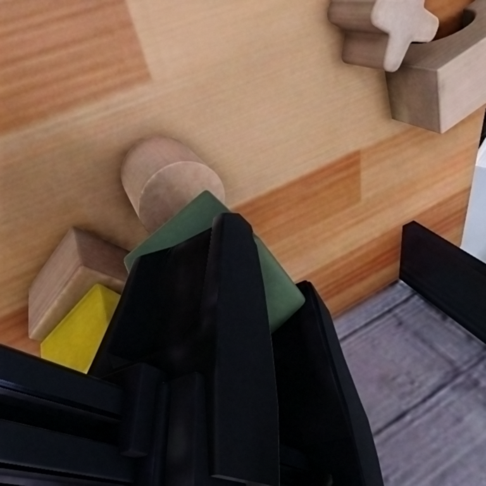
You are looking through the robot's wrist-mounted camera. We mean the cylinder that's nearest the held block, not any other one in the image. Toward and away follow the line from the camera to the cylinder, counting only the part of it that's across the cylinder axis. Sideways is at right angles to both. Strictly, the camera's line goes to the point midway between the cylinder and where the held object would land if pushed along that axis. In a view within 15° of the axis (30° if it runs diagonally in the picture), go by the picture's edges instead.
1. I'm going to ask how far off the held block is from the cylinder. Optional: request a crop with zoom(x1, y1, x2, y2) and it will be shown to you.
zoom(10, 110, 280, 380)
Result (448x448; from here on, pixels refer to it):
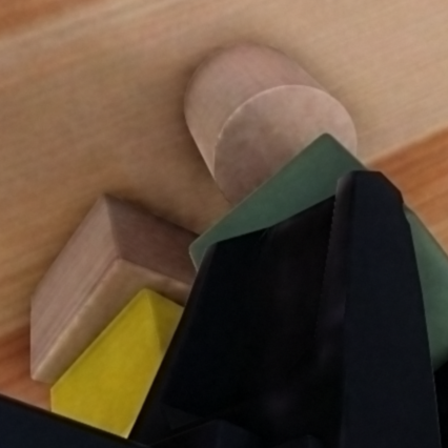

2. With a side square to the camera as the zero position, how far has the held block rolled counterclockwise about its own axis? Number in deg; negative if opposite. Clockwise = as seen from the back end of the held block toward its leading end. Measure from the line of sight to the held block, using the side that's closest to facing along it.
+8

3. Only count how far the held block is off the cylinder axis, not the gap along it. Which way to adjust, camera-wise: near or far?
Near.
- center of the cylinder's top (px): (289, 158)
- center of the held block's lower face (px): (305, 238)
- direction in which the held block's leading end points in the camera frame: [-0.43, -0.47, 0.77]
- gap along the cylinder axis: 21 mm
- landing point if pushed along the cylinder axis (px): (267, 182)
